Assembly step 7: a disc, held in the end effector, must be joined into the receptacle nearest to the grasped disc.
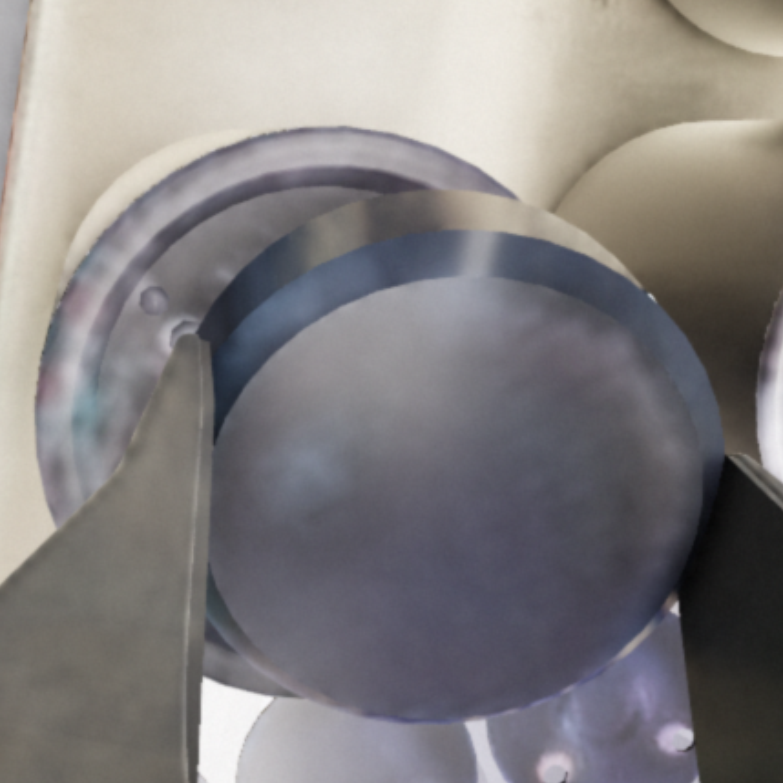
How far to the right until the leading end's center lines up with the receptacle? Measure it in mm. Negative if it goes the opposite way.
-9
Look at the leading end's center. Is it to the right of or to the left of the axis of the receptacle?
right
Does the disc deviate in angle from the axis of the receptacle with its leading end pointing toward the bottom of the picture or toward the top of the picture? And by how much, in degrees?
up, 14°
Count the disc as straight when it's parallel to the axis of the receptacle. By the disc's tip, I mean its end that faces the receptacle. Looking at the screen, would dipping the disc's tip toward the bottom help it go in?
Yes
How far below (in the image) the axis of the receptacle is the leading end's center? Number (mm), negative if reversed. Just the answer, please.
-1
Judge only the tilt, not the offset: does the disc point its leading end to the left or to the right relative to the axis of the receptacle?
right
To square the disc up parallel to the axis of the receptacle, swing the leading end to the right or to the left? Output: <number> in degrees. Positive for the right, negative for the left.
-4
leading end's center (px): [424, 433]
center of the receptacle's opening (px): [330, 421]
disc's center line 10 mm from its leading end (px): [439, 475]
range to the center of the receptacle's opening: 16.3 cm
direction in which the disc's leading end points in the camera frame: [-0.02, -0.34, 0.94]
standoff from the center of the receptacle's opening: 11 mm
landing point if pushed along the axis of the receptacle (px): [402, 413]
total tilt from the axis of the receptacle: 14°
